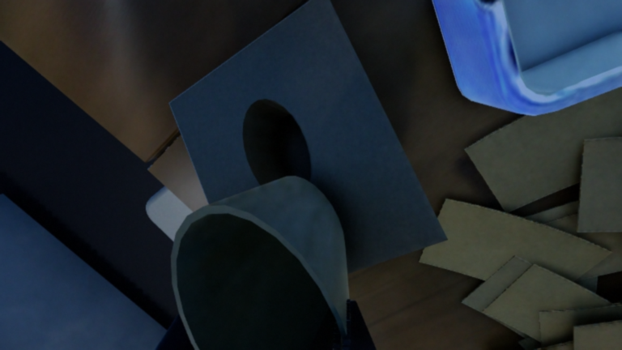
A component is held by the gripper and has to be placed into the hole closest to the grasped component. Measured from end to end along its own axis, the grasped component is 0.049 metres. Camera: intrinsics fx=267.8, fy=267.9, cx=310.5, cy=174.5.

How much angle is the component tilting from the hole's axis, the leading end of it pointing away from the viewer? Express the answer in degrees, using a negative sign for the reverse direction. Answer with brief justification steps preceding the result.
Leading end at [308, 224]
30 mm back along its center line: [287, 272]
If it were straight, that would be at [264, 251]
The difference has a component of 17.1 px toward the viewer
At about 3.86 px/mm, that's 17.1 / 3.86 = 4.4 mm
Its rear end leans asin(4.4 / 30) = 8° that way, so its leading end points away from the viewer
Answer: +8

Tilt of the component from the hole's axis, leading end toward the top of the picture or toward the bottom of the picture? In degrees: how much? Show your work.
Leading end at [308, 224]
30 mm back along its center line: [287, 272]
If it were straight, that would be at [264, 251]
The difference has a component of 23.3 px toward the bottom of the picture
At about 4.38 px/mm, that's 23.3 / 4.38 = 5.3 mm
Its rear end leans asin(5.3 / 30) = 10° that way, so its leading end points toward the top of the picture
Answer: Up, 10°

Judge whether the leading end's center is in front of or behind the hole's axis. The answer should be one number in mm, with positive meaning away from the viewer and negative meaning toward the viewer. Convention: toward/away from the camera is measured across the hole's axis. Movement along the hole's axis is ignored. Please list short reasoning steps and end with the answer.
Leading end at [308, 224], hole at [275, 150]
Gap along the axis ≈ 6.8 mm
Pushed straight in, it lands at [314, 221]
Its miss has a component of 27.3 px toward the viewer
Scale that way ≈ 2.5 px/mm
Offset = 27.3 / 2.5 = 10.9 mm
Answer: -10.9

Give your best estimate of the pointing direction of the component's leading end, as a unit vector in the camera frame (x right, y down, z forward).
[0.15, -0.18, 0.97]

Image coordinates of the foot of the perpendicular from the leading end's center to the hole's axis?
[266, 149]
